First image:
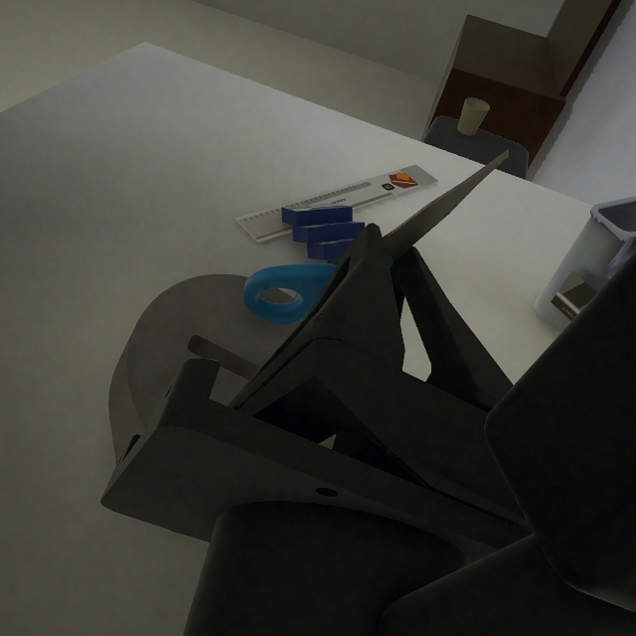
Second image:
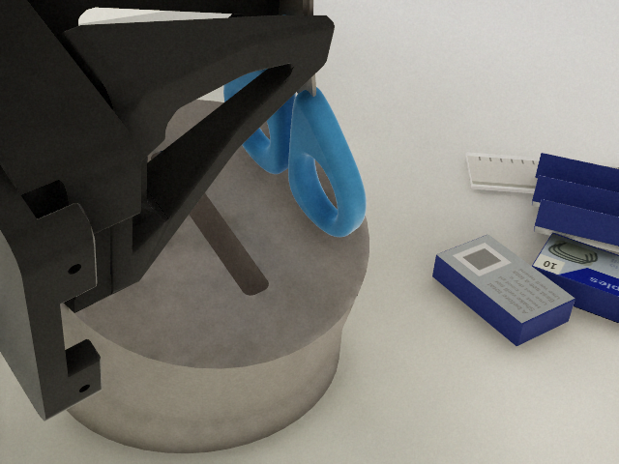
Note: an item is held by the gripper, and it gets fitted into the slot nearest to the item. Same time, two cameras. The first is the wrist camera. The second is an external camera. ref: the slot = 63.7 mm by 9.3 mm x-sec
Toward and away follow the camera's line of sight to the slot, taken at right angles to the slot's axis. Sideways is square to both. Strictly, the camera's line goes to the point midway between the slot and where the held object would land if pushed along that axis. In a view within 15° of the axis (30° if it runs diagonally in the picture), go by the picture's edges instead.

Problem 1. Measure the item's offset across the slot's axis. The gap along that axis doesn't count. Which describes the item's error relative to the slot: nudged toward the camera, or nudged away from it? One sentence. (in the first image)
It's nudged away from the camera.
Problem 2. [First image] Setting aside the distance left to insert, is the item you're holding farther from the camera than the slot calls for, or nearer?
Farther
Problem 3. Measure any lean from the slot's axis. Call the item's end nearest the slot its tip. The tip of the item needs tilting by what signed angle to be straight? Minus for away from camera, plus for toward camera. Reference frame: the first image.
+11°
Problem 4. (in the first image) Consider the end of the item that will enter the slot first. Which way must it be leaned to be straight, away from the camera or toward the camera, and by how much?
Toward the camera, 11°
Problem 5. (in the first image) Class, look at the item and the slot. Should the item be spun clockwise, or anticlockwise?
clockwise
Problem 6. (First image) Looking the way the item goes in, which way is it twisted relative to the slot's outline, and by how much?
Counterclockwise, 6°
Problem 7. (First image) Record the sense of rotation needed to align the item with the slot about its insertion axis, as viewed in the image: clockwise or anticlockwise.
clockwise
